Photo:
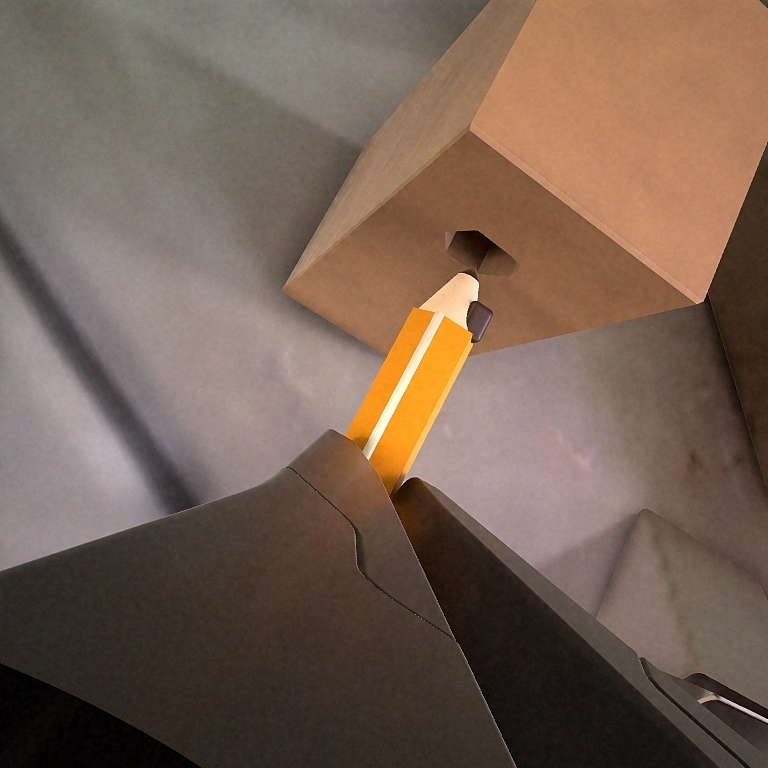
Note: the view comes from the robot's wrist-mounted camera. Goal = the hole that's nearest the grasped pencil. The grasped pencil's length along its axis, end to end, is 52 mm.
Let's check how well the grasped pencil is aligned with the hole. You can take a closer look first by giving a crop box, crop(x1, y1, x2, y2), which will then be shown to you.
crop(270, 150, 650, 530)
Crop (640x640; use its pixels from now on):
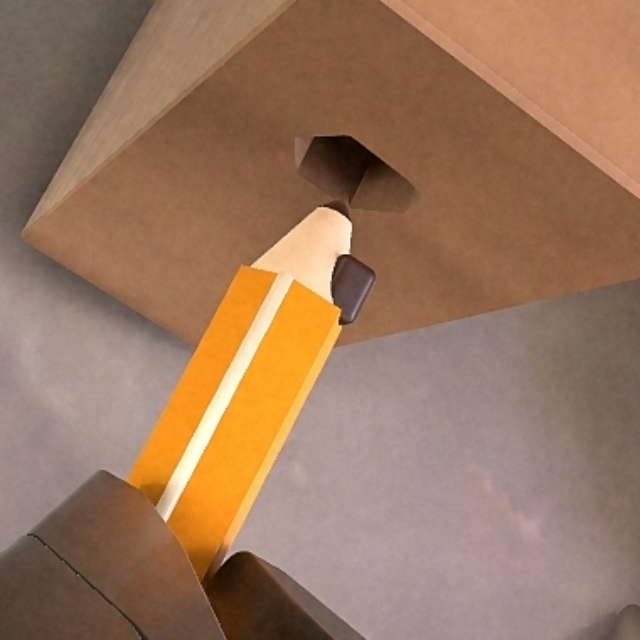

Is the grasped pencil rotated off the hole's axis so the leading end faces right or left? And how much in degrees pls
Right, 1 degree
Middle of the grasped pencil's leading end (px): [347, 191]
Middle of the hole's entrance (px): [352, 175]
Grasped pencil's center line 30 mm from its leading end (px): [176, 520]
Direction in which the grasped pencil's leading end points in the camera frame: [0.46, -0.87, 0.16]
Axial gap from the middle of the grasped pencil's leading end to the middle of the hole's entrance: 1.4 mm
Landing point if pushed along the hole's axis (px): [354, 177]
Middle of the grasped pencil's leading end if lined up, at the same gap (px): [345, 189]
